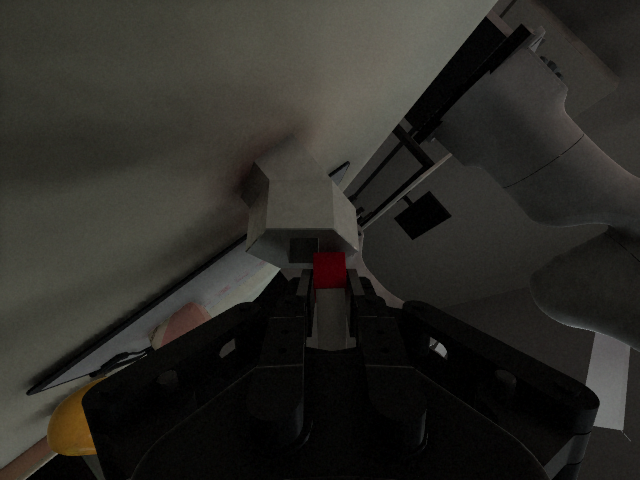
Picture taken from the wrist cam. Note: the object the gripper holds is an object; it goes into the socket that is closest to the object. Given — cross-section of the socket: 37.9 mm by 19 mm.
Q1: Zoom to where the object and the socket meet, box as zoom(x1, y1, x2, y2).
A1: zoom(250, 240, 420, 410)
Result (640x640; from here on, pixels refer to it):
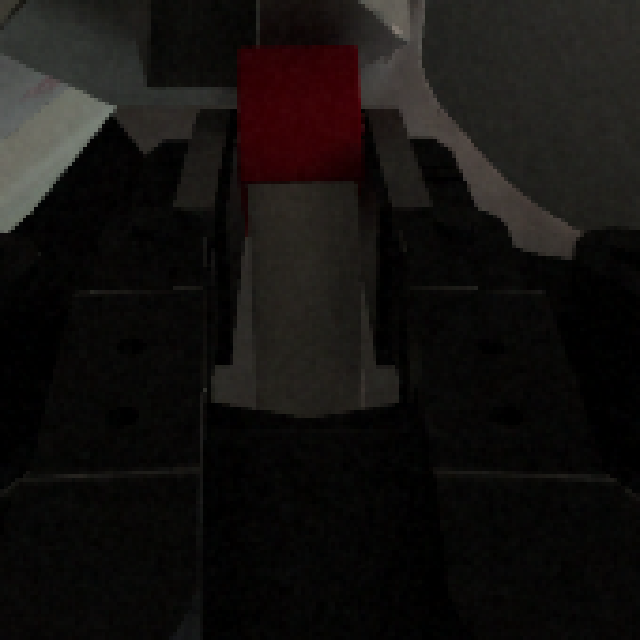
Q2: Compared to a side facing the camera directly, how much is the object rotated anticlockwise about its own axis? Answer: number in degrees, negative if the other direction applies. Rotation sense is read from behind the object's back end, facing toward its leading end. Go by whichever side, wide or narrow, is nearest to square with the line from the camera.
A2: -2
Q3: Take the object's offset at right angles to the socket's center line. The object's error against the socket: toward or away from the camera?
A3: Away
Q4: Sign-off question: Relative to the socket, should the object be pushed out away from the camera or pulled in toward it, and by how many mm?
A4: In toward the camera, 11.8 mm
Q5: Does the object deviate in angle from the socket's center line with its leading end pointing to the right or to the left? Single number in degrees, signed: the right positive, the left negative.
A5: 0
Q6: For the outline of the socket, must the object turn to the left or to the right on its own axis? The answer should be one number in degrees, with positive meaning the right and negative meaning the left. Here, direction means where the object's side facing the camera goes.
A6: 1
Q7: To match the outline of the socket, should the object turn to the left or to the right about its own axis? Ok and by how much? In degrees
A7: Right, 1°
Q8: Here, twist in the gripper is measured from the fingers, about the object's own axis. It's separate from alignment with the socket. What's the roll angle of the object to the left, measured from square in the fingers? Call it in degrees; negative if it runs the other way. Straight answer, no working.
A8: -1
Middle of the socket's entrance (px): (197, 45)
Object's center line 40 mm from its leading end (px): (304, 342)
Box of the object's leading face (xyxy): [236, 43, 357, 125]
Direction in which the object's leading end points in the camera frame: [-0.02, -0.90, 0.43]
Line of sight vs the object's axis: 69°
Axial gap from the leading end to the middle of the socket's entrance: 2.9 mm
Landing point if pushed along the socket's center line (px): (294, 71)
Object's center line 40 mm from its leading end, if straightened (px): (302, 342)
